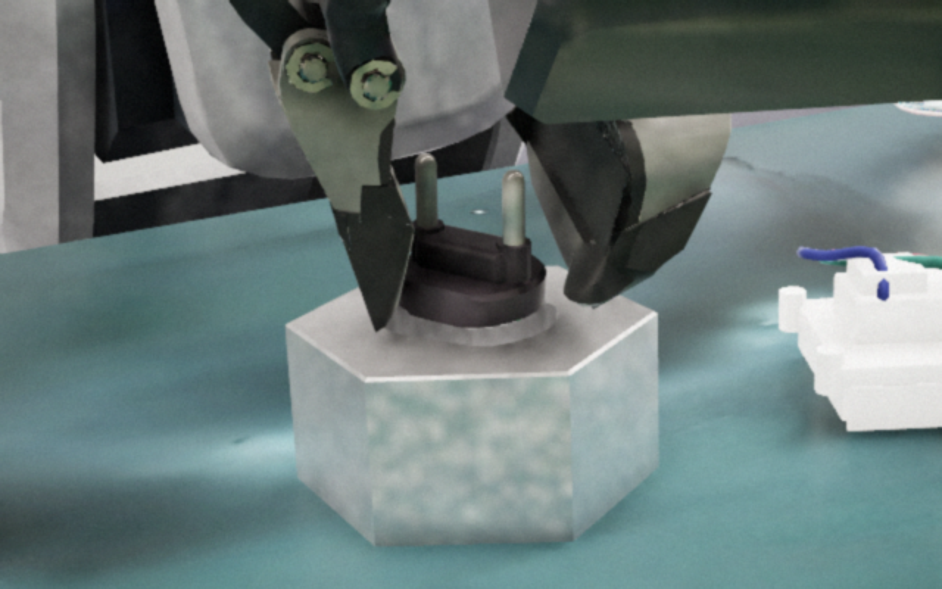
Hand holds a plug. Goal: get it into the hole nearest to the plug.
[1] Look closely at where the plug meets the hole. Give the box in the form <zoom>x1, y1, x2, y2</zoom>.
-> <zoom>310, 50, 610, 350</zoom>
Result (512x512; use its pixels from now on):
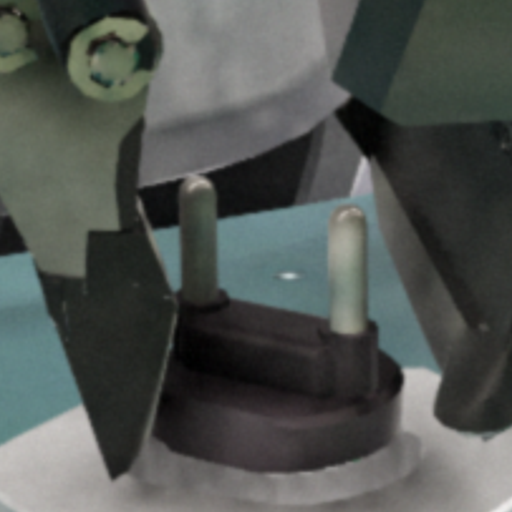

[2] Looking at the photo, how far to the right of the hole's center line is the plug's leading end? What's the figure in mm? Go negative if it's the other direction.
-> 0.2

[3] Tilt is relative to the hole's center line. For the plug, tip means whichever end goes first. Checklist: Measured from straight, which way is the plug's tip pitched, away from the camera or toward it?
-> The tip is pitched 5.1° away from the camera.

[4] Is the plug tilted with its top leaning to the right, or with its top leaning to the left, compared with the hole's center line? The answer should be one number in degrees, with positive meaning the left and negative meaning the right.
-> -1.5
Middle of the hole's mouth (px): [274, 454]
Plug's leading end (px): [274, 427]
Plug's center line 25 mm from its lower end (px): [271, 217]
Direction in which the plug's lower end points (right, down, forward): [0.01, 0.92, 0.40]
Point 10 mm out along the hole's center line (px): [270, 370]
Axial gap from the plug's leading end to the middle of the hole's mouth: 3.3 mm
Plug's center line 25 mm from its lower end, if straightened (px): [265, 211]
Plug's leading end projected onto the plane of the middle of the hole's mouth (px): [275, 454]
